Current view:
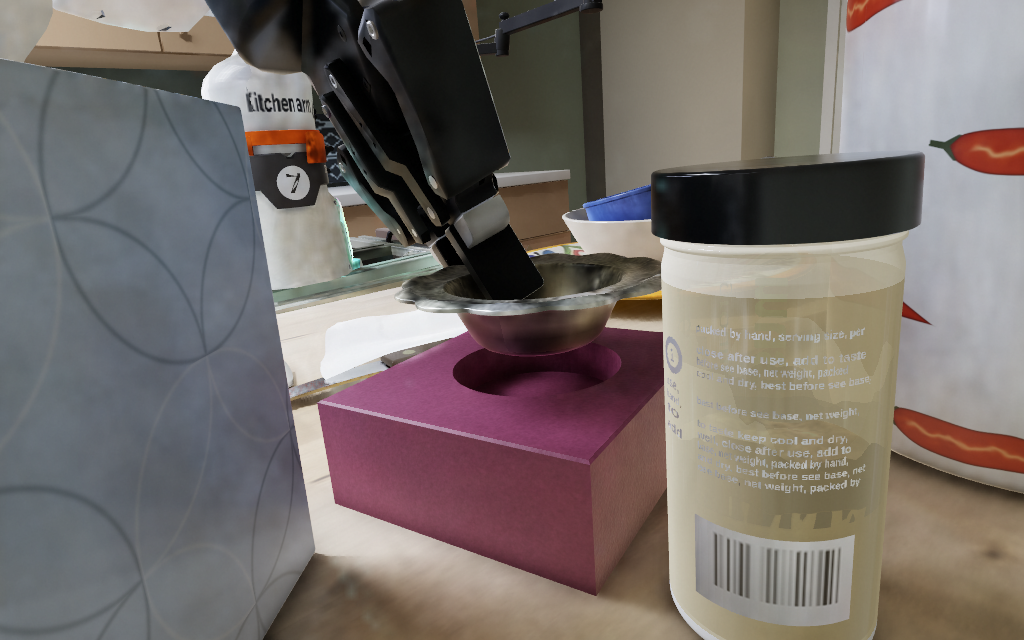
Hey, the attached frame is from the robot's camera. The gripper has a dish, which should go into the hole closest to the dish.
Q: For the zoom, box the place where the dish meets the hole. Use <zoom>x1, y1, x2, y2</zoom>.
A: <zoom>390, 190, 680, 480</zoom>
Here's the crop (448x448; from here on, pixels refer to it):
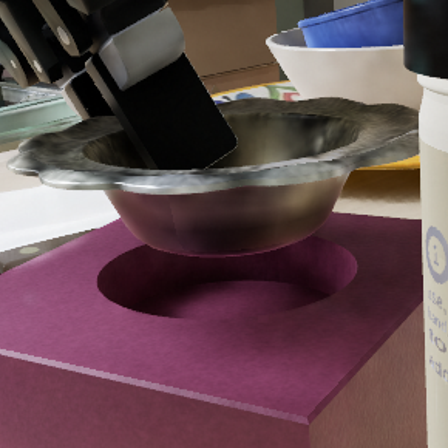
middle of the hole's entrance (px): (225, 268)
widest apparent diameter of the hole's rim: 261 px
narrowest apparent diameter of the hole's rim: 89 px
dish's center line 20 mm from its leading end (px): (223, 147)
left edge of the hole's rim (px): (97, 276)
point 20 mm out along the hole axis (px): (220, 186)
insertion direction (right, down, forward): [0.08, 0.96, 0.27]
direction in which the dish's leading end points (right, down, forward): [0.08, 0.96, 0.25]
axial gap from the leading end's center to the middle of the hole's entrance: 10.2 mm
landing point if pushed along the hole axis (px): (232, 275)
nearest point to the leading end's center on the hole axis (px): (223, 227)
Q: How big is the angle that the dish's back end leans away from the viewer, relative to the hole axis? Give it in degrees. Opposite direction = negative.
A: +0.8
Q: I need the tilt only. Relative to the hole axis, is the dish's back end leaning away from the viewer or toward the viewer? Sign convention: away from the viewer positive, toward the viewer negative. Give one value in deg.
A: +0.8
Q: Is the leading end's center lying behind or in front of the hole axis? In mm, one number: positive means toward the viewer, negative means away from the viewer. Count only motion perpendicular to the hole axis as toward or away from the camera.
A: +5.2
